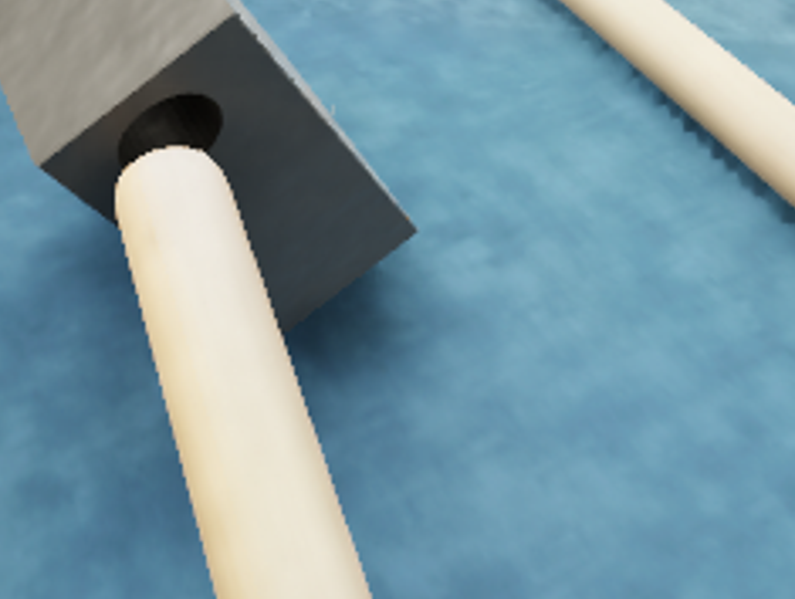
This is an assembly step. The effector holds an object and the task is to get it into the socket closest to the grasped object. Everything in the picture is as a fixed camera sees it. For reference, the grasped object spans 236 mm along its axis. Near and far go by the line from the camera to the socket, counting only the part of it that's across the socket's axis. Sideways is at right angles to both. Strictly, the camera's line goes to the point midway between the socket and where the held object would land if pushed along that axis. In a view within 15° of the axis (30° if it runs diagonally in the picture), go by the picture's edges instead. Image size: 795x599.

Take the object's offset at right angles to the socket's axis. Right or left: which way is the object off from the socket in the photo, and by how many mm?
Left, 2.8 mm
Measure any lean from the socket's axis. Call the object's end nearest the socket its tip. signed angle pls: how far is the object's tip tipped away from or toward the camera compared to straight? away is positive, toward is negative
-10°
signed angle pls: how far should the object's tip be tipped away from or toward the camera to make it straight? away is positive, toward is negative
+10°
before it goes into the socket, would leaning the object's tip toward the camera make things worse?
yes
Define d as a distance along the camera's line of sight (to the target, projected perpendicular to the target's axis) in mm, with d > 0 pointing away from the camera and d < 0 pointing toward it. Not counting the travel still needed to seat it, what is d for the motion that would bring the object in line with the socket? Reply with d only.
3.9
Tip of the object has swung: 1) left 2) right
2
